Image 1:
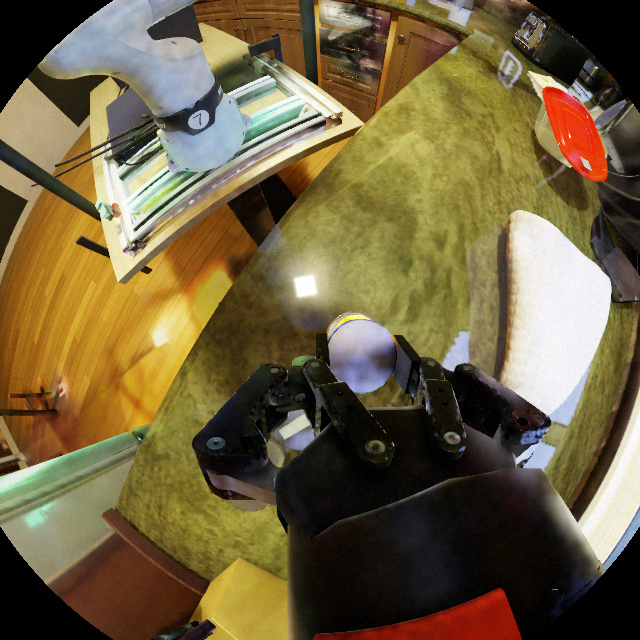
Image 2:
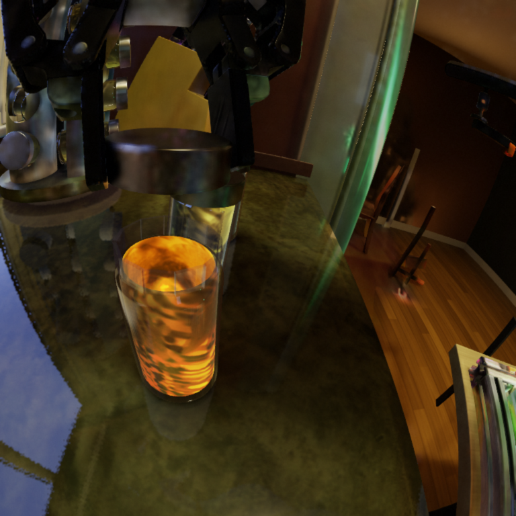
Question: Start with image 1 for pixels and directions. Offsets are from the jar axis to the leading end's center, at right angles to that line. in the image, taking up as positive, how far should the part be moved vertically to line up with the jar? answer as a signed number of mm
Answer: +11 mm
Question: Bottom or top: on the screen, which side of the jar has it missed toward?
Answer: bottom
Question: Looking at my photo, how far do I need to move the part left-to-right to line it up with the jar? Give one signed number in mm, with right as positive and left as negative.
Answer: +2 mm
